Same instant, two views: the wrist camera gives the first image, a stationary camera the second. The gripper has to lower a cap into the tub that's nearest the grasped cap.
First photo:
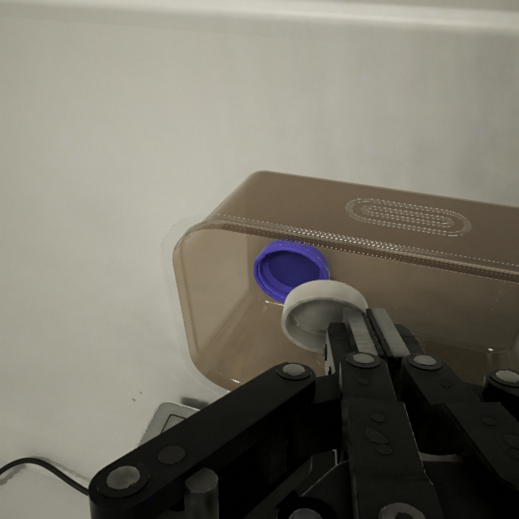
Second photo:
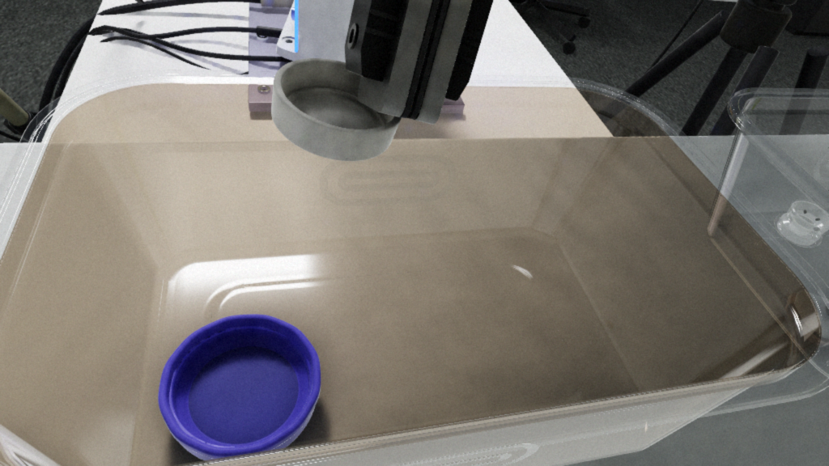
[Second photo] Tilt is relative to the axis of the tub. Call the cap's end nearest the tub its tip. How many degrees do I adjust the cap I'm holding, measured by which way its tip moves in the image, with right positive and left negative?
10°

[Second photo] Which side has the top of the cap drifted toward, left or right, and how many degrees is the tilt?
Right, 10°

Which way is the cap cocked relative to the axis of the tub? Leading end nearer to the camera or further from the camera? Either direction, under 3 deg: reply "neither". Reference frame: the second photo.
neither

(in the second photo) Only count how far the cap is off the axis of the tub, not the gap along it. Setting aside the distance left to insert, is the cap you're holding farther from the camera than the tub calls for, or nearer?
Farther
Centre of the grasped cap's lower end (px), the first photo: (325, 308)
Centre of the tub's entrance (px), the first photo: (367, 358)
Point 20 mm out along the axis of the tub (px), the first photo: (359, 400)
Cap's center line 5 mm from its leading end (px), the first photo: (325, 319)
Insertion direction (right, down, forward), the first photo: [0.30, -0.63, 0.72]
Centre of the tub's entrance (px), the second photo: (426, 201)
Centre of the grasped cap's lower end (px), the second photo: (333, 122)
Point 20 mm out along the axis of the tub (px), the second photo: (441, 127)
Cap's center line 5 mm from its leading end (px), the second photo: (337, 105)
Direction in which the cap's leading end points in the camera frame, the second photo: [-0.31, 0.68, 0.67]
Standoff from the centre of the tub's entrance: 3 mm
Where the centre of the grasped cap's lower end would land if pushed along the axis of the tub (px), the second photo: (333, 133)
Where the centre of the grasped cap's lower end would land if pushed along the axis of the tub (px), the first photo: (327, 302)
